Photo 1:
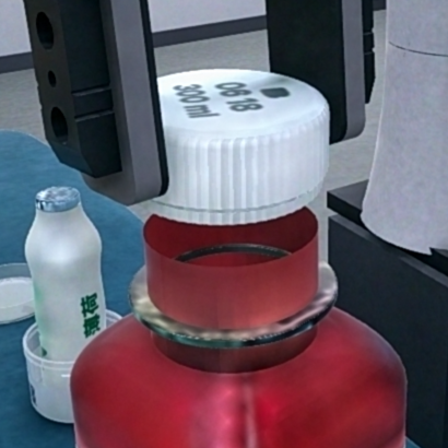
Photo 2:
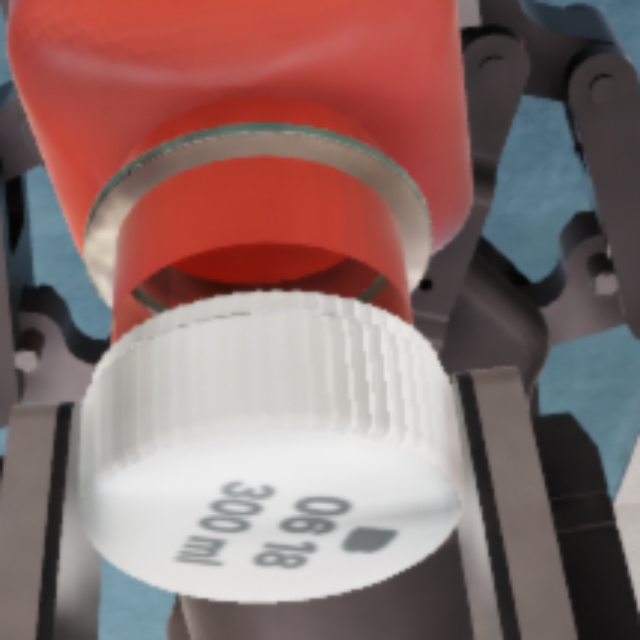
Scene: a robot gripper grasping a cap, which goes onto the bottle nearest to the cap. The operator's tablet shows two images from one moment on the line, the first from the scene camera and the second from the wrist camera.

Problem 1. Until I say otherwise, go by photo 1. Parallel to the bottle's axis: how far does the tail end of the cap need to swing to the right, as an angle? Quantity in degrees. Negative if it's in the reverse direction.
-2

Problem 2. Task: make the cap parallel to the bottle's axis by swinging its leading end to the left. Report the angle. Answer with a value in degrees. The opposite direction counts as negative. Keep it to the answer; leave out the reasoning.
-2

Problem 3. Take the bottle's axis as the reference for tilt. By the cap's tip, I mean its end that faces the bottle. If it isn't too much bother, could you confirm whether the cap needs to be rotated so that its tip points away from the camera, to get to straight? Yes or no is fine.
No

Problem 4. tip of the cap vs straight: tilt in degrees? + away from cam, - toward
+2°

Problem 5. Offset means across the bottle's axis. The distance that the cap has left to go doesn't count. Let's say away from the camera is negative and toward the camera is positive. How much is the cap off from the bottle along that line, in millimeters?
-1.9 mm

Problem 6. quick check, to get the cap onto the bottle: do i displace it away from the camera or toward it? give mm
toward the camera, 1.9 mm
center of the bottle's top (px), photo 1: [233, 282]
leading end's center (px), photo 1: [224, 181]
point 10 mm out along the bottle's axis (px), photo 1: [231, 238]
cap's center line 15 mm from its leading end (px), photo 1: [223, 109]
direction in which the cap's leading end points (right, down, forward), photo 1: [0.00, 0.93, 0.38]
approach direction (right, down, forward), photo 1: [0.03, 0.94, 0.35]
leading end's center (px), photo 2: [266, 392]
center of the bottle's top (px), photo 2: [258, 255]
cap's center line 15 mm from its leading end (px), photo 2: [273, 510]
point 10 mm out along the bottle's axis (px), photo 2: [261, 320]
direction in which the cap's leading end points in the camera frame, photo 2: [-0.04, -0.66, 0.75]
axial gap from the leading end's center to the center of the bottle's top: 21.8 mm
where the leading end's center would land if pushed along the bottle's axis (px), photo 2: [259, 244]
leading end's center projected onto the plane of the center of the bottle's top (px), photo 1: [228, 278]

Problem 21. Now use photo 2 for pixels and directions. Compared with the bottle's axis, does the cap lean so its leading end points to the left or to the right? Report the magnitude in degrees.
0 degrees

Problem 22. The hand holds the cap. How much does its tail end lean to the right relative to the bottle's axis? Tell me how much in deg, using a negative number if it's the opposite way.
0
